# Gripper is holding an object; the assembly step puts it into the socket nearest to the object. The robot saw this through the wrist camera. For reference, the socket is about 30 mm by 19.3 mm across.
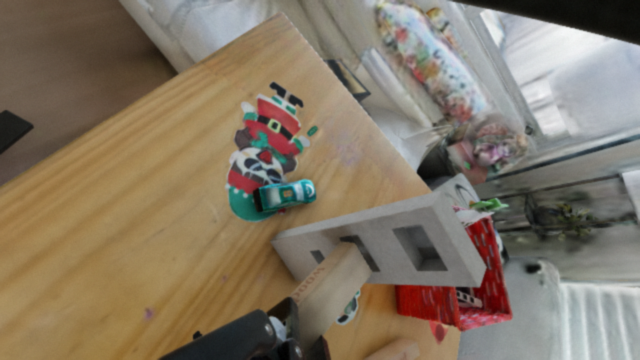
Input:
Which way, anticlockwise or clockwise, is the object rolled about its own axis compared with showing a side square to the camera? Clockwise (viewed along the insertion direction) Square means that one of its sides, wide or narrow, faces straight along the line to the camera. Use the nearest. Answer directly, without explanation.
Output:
clockwise
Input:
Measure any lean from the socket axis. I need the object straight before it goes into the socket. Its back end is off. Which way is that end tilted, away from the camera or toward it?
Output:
Away from the camera.
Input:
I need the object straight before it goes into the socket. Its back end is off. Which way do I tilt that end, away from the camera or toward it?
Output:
Toward the camera.
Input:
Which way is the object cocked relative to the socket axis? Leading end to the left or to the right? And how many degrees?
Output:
right, 2°
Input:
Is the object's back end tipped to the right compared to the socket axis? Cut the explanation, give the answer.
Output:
no
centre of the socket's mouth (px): [359, 254]
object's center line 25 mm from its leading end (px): [333, 283]
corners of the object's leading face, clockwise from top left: [341, 241], [355, 242], [373, 272], [358, 269]
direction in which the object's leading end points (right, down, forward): [0.66, -0.53, 0.53]
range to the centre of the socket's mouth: 19.3 cm
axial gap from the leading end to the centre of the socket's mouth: 2.9 mm
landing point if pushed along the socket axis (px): [358, 253]
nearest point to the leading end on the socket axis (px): [356, 256]
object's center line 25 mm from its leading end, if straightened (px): [335, 283]
